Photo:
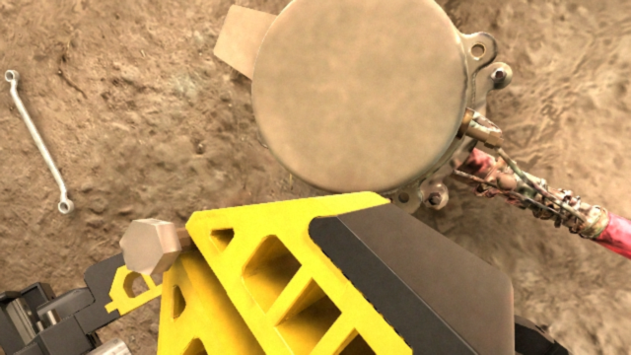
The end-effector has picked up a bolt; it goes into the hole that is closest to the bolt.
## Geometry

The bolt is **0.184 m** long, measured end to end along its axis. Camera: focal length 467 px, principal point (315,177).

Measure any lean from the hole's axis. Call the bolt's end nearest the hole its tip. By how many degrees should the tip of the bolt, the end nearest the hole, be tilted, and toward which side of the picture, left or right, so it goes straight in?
8° to the left
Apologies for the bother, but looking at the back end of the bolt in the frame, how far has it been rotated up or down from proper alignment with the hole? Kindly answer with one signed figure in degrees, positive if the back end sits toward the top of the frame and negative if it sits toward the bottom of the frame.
+6°
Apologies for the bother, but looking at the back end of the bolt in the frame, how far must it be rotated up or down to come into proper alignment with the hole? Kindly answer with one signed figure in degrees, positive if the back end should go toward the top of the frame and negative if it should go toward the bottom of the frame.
-6°
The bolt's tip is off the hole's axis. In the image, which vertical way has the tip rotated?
Down
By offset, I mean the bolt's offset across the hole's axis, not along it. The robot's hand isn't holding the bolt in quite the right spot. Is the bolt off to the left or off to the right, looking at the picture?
It's off to the left.
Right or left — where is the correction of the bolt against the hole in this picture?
Right
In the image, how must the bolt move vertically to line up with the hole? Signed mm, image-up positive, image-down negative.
+2.6 mm
